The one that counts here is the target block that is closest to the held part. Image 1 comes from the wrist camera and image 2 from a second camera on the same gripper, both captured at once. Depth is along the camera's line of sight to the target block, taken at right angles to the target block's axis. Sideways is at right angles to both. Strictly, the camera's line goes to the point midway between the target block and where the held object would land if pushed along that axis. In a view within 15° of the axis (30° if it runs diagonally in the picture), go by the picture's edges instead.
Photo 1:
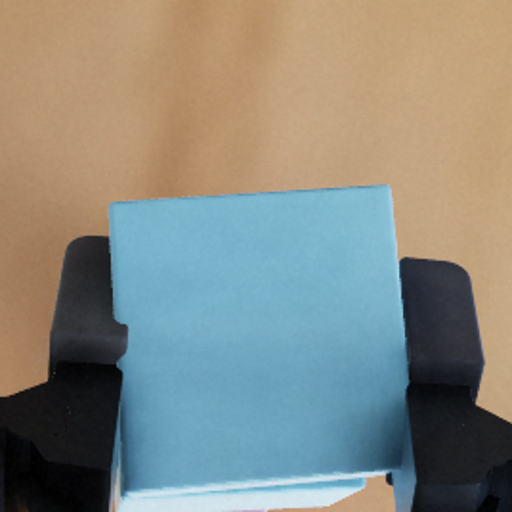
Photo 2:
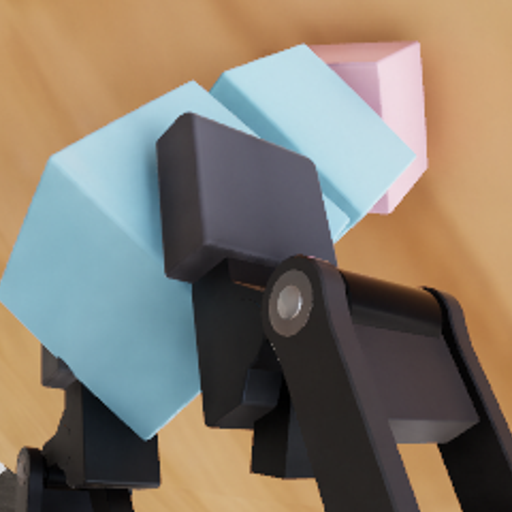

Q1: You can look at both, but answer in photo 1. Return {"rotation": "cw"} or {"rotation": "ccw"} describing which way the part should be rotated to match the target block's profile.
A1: {"rotation": "cw"}

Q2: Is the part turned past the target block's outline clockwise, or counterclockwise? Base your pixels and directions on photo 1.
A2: counterclockwise

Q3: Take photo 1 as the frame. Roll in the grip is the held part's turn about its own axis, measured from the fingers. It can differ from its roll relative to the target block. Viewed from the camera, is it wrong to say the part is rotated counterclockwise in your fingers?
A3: No

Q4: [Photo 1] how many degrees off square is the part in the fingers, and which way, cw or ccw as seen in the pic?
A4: 8° ccw

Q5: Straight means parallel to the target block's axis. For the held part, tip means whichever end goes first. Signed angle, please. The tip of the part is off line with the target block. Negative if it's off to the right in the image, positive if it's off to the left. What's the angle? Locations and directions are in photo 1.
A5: -2°

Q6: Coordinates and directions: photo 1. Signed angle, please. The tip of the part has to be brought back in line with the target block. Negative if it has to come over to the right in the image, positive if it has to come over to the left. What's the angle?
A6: 2°

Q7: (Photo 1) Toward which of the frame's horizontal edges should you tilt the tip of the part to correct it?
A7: Toward the bottom edge

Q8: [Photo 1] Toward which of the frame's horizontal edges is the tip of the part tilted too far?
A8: Toward the top edge
